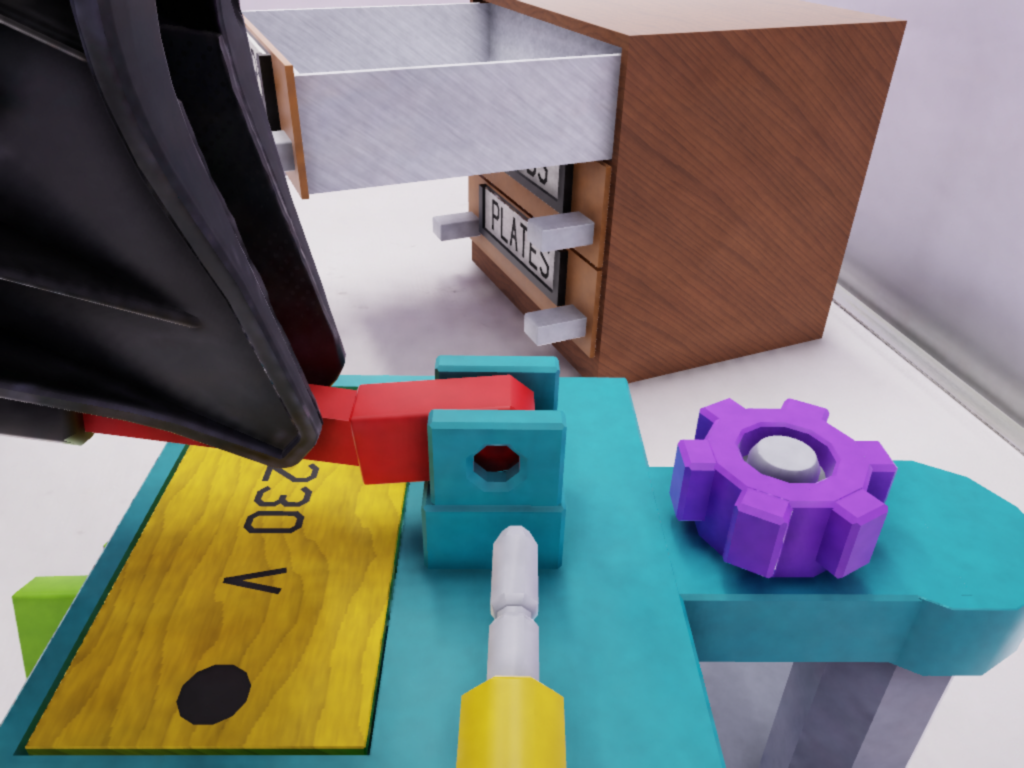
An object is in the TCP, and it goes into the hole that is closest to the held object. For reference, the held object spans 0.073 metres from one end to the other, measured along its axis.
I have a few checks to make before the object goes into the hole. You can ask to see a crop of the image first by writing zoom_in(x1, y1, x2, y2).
zoom_in(370, 340, 740, 710)
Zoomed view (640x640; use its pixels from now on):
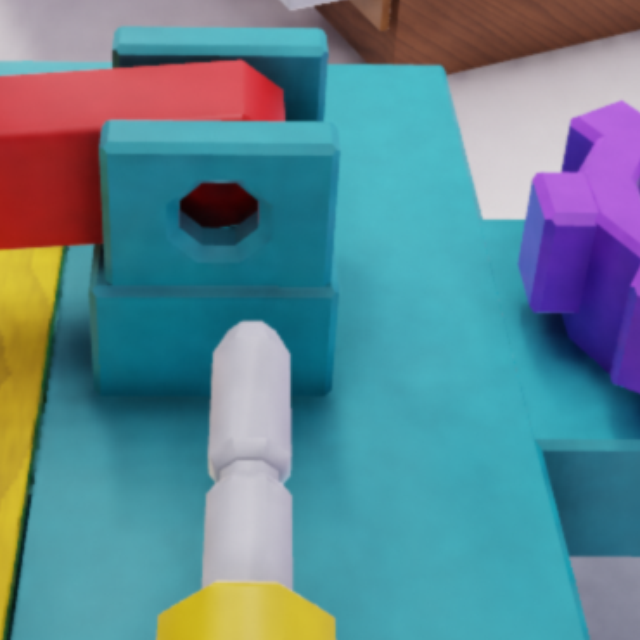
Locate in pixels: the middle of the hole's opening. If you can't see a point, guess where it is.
(219,221)
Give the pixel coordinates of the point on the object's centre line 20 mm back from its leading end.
(249,493)
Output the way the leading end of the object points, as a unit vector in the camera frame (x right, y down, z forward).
[0.02, -0.59, 0.80]
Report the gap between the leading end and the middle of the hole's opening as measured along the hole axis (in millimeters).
19.9
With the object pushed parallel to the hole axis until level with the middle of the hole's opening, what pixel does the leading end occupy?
(251,217)
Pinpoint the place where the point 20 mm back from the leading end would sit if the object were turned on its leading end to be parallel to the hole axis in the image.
(252,485)
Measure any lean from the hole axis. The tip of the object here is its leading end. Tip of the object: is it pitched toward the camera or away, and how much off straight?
Toward, 3.4°
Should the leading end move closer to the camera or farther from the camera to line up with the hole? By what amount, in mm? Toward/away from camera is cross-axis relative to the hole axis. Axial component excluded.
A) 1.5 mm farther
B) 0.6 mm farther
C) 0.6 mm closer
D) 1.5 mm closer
B
